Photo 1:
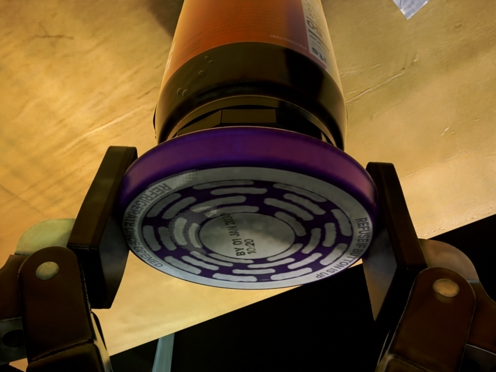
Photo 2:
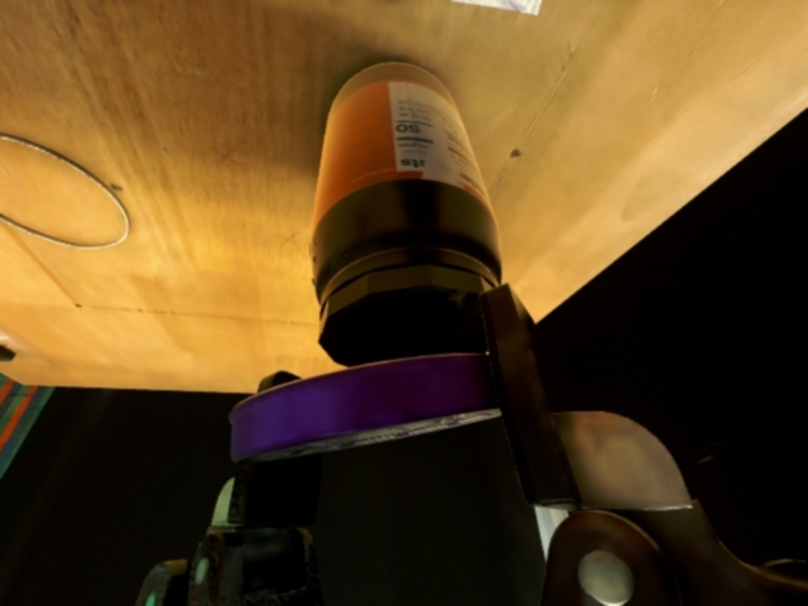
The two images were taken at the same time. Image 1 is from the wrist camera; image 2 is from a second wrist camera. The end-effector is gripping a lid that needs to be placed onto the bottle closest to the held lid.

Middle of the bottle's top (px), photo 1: [250, 196]
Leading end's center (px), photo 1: [247, 210]
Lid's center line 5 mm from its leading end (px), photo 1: [247, 226]
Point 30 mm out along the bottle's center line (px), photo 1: [250, 274]
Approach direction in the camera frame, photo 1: [0.01, -0.69, 0.72]
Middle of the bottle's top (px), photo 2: [414, 342]
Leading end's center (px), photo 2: [382, 396]
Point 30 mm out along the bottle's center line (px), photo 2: [424, 442]
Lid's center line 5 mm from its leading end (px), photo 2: [385, 417]
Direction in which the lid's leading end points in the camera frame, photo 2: [-0.18, -0.89, 0.42]
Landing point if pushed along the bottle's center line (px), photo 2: [380, 324]
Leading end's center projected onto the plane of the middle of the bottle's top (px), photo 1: [248, 159]
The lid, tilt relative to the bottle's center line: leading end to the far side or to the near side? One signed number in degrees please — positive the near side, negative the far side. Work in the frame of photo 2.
9.6
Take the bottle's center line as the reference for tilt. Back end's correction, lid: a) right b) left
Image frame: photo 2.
b
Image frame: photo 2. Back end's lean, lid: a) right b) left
a
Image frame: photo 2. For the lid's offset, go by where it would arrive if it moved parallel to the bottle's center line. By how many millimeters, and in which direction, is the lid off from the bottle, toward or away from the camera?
12 mm toward the camera
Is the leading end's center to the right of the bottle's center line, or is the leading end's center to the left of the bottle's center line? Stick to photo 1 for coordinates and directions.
Left
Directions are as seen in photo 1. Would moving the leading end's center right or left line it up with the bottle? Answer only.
Right
